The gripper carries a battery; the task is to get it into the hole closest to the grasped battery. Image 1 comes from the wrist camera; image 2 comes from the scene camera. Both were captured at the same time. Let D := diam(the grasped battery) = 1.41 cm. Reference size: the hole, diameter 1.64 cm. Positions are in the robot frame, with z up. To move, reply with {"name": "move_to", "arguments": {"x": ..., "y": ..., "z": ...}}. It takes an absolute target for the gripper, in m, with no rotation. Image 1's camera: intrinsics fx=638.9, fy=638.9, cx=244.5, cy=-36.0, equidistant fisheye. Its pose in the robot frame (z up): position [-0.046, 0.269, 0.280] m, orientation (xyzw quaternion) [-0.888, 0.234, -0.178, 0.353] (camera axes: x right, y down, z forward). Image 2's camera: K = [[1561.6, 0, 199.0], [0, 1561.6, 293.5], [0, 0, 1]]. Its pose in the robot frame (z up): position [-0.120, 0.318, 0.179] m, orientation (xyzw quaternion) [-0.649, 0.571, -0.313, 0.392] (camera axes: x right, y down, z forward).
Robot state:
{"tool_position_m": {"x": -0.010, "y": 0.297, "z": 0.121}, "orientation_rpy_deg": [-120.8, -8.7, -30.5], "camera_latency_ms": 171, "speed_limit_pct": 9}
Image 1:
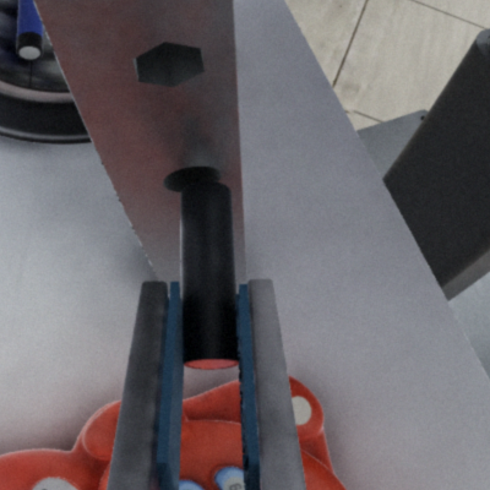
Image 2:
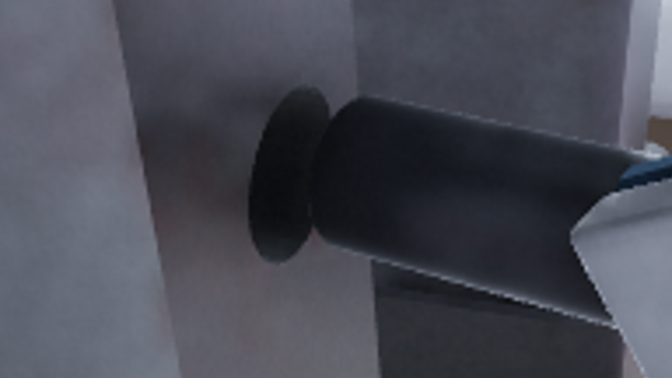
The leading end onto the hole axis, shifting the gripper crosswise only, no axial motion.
{"name": "move_to", "arguments": {"x": -0.013, "y": 0.298, "z": 0.121}}
